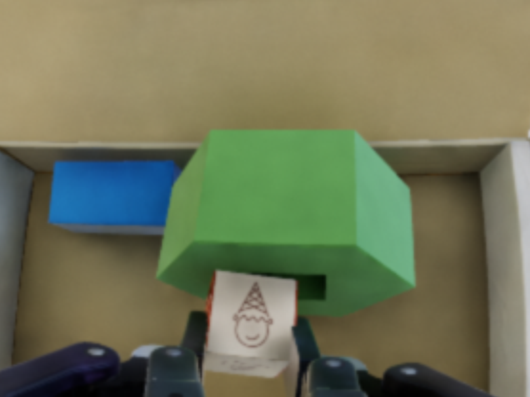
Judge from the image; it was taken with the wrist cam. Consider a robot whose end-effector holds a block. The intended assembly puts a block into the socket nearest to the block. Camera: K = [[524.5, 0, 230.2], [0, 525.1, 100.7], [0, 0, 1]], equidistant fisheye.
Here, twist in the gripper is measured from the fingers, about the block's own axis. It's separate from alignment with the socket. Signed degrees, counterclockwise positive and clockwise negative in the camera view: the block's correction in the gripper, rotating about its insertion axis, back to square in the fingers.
5°
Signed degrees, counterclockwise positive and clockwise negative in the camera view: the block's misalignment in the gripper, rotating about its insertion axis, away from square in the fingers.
-5°
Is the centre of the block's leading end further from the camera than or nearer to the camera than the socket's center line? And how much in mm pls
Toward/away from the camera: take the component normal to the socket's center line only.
Can't tell exactly from this view: probably between 9 mm nearer and 2 mm further. I'd look again from closer, or from another side.
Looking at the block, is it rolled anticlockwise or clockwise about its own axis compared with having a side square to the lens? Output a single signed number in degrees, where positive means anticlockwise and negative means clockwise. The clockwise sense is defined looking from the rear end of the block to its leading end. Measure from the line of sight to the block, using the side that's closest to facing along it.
-7
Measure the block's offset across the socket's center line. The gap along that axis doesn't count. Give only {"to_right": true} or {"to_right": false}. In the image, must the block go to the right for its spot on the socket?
{"to_right": true}
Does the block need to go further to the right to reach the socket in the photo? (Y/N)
Y
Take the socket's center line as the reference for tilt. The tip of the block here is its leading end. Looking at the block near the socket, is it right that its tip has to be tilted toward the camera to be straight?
Yes
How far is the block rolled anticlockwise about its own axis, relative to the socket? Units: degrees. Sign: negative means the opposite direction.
-15
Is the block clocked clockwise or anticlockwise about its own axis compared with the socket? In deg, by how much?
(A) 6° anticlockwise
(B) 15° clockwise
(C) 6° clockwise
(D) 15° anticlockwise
B
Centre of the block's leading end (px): [249, 289]
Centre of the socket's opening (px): [282, 287]
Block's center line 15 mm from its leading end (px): [246, 330]
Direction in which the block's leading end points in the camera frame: [0.10, -0.75, 0.65]
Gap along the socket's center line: 2 mm
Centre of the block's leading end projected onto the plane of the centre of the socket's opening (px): [250, 283]
